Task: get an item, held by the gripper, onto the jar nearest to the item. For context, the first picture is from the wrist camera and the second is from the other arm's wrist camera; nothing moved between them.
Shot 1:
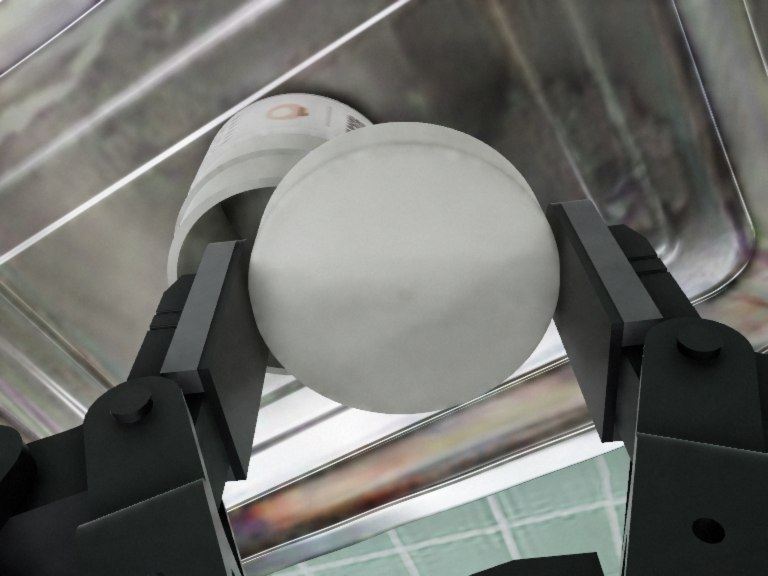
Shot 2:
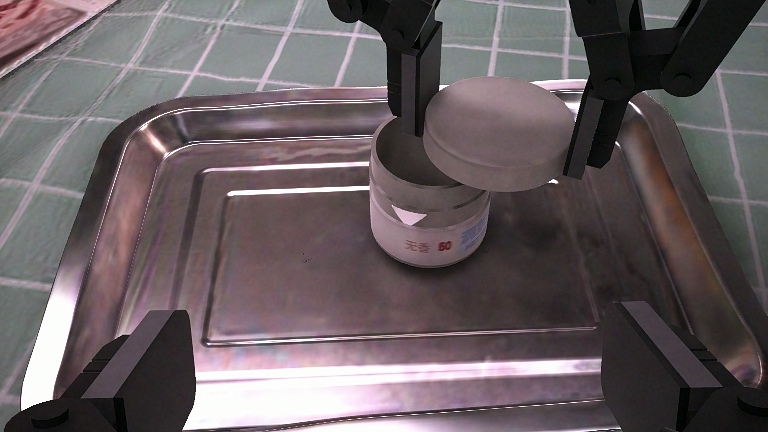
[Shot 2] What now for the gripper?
Swing the item's tail end 3 deg towards the camera, pivoting on its leading end. Move the item 23.3 mm left. Then slide it straight on.
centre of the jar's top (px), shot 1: (287, 285)
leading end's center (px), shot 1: (402, 263)
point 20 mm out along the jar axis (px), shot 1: (276, 349)
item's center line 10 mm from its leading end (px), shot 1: (404, 291)
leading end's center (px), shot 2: (496, 142)
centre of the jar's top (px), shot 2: (432, 145)
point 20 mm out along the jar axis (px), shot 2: (434, 103)
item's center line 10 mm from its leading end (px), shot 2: (499, 120)
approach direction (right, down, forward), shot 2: [0.01, 0.67, 0.74]
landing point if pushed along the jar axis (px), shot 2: (494, 152)
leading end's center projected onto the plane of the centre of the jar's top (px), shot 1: (400, 250)
